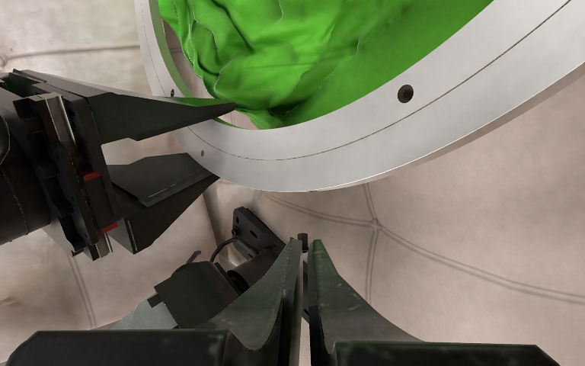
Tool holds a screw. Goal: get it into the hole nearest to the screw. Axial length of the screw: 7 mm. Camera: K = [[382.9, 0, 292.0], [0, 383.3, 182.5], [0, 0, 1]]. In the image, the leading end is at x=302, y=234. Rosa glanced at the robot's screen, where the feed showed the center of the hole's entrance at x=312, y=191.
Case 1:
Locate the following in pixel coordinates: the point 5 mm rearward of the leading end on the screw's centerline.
x=303, y=246
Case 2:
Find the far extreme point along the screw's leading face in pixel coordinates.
x=302, y=236
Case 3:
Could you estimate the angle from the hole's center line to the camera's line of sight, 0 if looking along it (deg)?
87
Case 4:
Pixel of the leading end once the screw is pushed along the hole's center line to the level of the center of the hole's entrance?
x=300, y=191
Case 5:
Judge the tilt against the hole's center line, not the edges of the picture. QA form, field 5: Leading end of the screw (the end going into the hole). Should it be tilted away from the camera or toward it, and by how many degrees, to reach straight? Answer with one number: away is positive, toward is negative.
-23°
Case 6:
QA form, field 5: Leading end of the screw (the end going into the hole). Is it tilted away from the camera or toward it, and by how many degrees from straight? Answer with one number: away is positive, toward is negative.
23°
